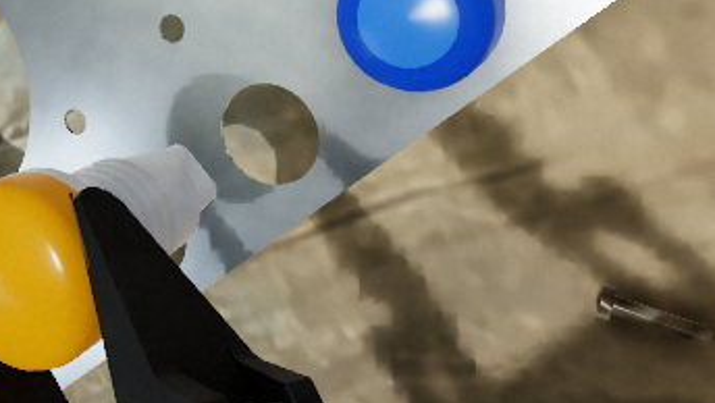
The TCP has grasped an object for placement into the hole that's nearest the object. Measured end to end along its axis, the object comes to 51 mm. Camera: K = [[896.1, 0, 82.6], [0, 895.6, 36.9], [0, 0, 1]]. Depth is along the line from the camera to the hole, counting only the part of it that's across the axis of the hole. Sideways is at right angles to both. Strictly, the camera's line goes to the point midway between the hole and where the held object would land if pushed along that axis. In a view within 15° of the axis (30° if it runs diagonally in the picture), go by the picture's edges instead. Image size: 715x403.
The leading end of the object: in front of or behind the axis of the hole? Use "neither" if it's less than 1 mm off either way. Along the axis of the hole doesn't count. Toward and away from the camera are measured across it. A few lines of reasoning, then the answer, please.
Leading end at (180, 186), hole at (268, 134)
Gap along the axis ≈ 30.3 mm
Pushed straight in, it lands at (249, 144)
Its miss has a component of 21.3 px away from the viewer
Scale that way ≈ 4.27 px/mm
Offset = 21.3 / 4.27 = 5.0 mm
Answer: behind
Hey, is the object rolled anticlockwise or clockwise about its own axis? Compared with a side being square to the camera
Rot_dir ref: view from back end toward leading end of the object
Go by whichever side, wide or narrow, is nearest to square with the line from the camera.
anticlockwise
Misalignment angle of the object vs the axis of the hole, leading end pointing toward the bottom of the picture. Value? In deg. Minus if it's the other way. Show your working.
Leading end at (180, 186)
30 mm back along its center line: (85, 239)
If it were straight, that would be at (87, 242)
The difference has a component of 4.1 px toward the top of the picture
At about 6.58 px/mm, that's 4.1 / 6.58 = 0.6 mm
Its back end leans asin(0.6 / 30) = 1° that way, so its leading end points toward the bottom of the picture
Answer: 1
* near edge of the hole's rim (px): (310, 109)
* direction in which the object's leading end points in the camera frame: [0.58, -0.14, 0.80]
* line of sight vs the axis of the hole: 28 degrees
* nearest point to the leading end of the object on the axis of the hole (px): (201, 175)
